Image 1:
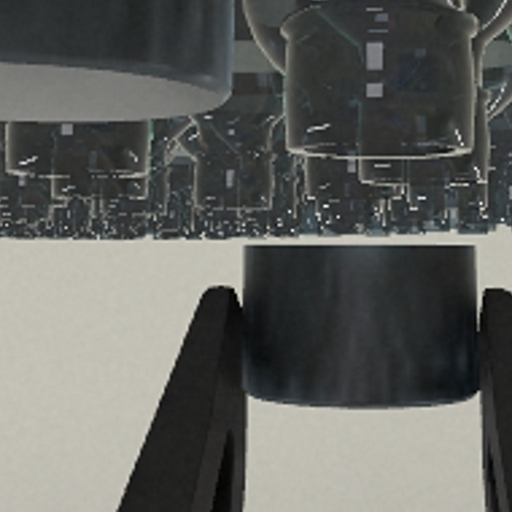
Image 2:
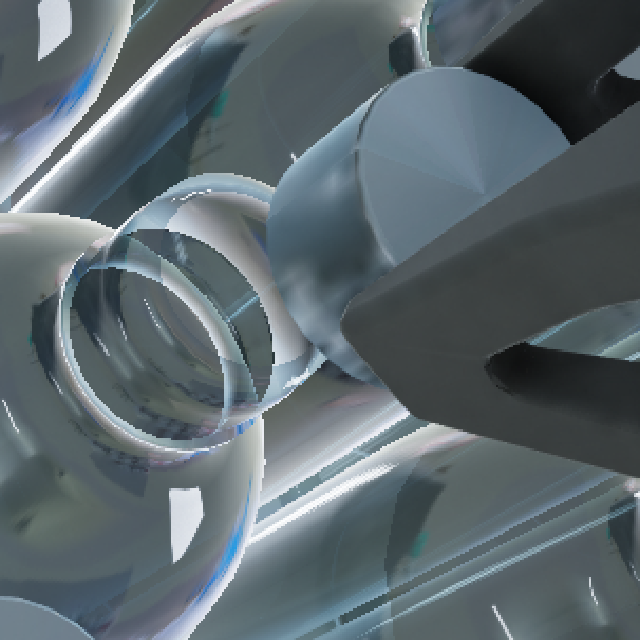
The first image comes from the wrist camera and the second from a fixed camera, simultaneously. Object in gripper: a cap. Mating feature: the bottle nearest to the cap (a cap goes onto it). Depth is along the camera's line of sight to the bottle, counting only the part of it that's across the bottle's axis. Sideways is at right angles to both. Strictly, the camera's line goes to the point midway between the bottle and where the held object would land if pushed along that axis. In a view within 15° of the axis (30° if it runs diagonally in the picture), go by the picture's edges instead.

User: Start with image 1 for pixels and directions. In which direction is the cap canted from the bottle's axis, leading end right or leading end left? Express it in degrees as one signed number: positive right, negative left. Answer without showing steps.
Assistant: 0
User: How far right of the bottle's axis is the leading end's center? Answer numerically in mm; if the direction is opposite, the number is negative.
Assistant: -2.7
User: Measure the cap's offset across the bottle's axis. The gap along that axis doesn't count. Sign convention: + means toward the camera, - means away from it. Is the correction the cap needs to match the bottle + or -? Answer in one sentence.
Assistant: The correction is -.
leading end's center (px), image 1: (358, 245)
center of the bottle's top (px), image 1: (379, 150)
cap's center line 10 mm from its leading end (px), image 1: (359, 330)
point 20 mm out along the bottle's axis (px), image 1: (380, 307)
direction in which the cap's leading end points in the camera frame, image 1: [0.00, -0.98, 0.21]
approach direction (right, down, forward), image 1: [0.01, -0.98, 0.21]
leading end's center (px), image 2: (387, 264)
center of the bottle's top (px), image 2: (244, 278)
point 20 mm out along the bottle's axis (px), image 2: (346, 197)
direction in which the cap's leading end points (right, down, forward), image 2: [-0.42, 0.35, 0.84]
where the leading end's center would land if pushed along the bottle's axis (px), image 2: (323, 310)
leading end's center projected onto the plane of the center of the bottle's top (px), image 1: (358, 143)
